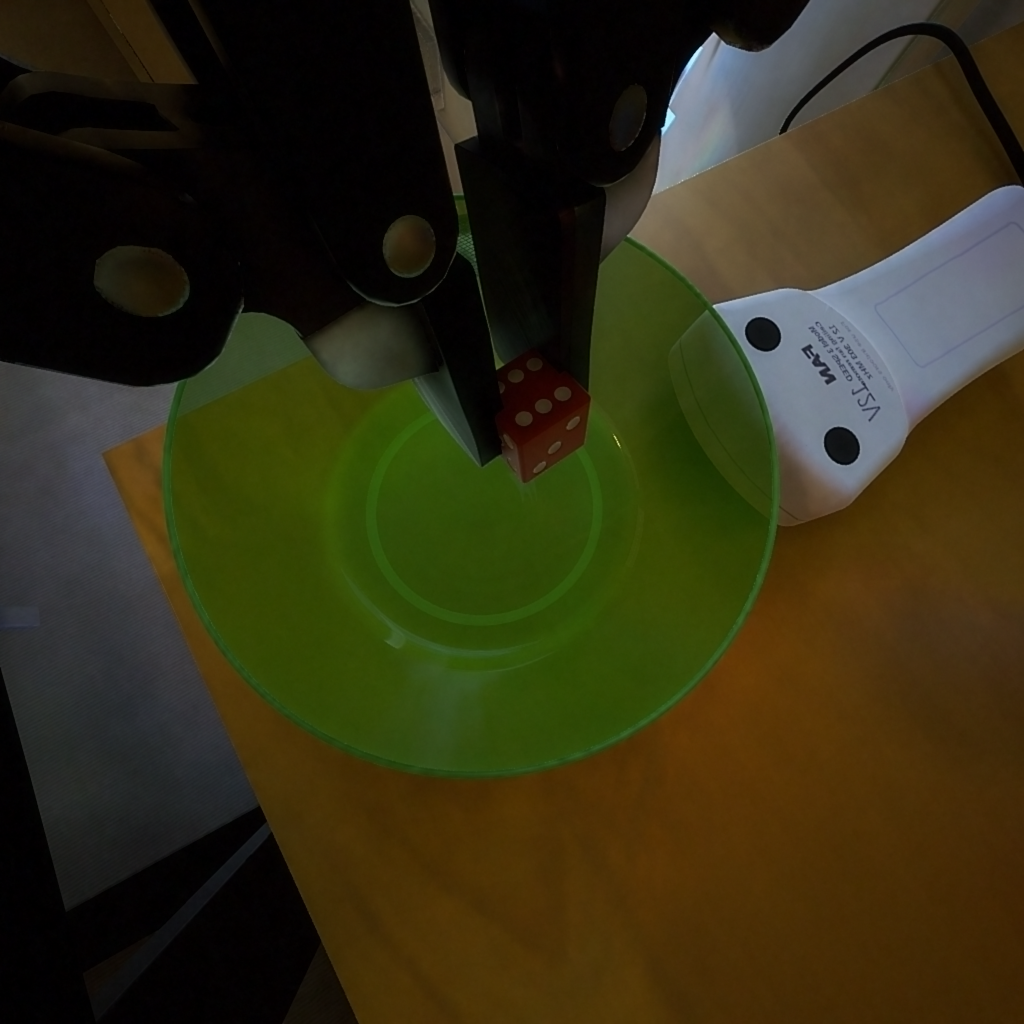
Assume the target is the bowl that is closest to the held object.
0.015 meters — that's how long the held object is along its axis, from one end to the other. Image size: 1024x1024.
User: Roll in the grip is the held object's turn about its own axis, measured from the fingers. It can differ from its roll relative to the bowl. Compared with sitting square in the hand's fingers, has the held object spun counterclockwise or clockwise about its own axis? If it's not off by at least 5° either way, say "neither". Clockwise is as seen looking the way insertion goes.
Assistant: neither
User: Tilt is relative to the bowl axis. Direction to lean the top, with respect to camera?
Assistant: Toward the camera.
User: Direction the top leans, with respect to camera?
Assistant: Away from the camera.
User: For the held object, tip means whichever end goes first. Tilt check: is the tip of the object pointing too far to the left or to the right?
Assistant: right
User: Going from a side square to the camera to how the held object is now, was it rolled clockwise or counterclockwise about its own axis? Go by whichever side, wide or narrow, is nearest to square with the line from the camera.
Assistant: Counterclockwise
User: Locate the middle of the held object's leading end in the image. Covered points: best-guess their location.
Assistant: [532, 439]
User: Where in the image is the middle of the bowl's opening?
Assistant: [483, 443]
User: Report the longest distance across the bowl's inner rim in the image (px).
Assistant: 604
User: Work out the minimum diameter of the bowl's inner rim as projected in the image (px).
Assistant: 570
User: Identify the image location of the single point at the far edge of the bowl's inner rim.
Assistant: [521, 198]
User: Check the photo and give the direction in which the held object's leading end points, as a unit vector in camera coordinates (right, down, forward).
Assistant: [0.08, 0.38, 0.92]
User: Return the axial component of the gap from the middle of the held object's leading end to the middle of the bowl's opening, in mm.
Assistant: 3.3
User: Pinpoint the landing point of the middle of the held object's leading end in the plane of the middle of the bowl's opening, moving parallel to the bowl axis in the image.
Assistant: [531, 445]
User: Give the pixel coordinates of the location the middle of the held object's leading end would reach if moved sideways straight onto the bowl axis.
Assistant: [482, 437]
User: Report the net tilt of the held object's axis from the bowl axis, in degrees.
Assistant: 14
